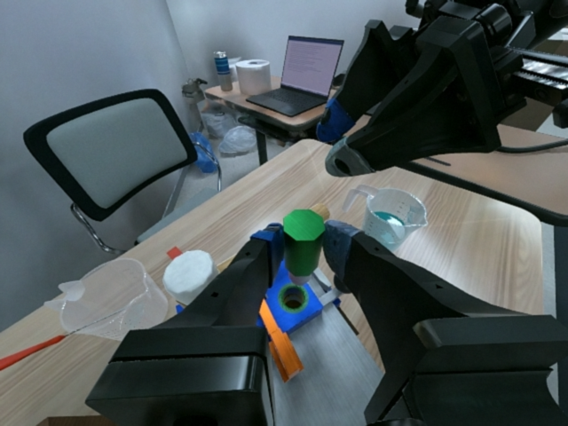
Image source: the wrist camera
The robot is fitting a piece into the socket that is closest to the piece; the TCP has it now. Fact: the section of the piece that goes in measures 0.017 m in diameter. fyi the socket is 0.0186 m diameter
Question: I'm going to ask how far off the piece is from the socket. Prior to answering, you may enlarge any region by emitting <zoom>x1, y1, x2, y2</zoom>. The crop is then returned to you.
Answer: <zoom>220, 210, 350, 340</zoom>
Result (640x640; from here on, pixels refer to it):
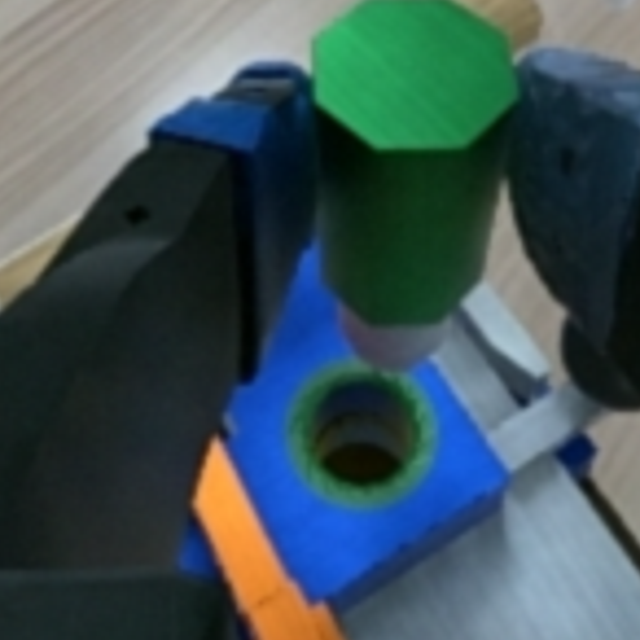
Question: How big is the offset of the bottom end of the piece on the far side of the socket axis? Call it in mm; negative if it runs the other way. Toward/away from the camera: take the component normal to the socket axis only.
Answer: 2.6
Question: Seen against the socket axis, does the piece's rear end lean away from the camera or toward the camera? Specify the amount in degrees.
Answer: Toward, 1 degree
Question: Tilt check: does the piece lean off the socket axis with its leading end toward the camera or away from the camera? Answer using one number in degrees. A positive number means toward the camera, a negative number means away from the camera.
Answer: -1
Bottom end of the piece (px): [392, 329]
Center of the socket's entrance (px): [361, 429]
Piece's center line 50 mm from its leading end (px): [407, 139]
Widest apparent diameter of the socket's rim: 113 px
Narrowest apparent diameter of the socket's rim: 109 px
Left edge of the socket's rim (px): [305, 426]
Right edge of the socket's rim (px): [417, 432]
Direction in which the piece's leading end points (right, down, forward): [0.02, 0.68, 0.73]
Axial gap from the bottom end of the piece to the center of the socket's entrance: 33.1 mm
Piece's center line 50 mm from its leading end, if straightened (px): [401, 132]
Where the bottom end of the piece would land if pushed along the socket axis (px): [388, 415]
